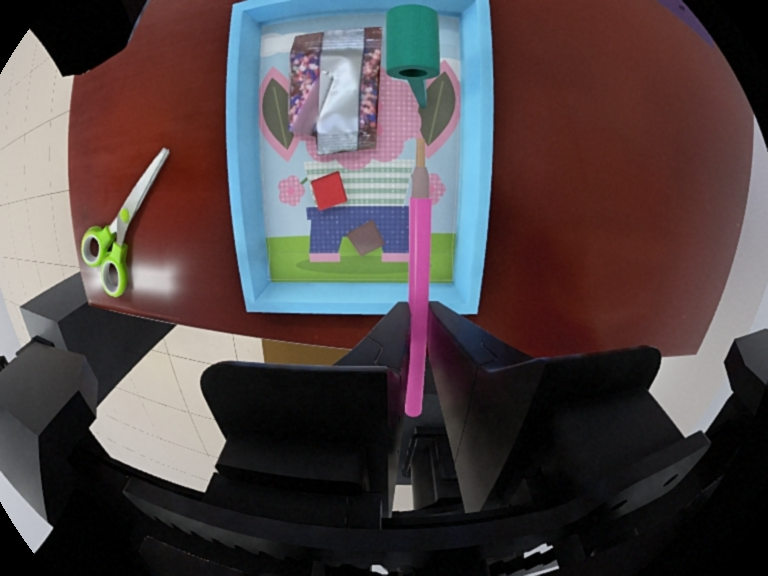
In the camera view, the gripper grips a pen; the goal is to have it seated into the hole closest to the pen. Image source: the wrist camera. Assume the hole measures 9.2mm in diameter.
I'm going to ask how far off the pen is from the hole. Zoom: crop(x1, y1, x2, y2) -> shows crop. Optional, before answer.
crop(300, 0, 530, 230)
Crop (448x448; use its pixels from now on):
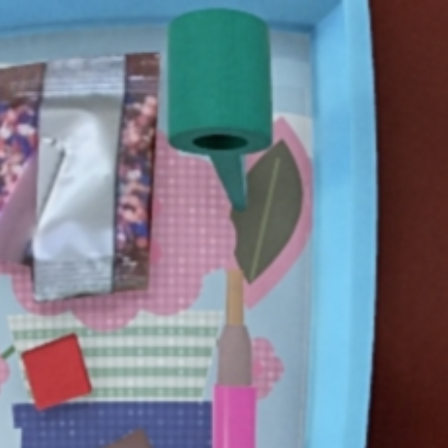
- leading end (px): (234,270)
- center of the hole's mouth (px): (220,142)
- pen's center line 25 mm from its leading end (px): (234,421)
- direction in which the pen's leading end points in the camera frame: [-0.01, -0.93, -0.37]
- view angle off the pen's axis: 83.4°
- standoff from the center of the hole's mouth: 23 mm
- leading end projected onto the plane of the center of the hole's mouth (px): (234,138)
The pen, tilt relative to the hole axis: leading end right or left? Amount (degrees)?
left, 0.8°
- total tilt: 1.6°
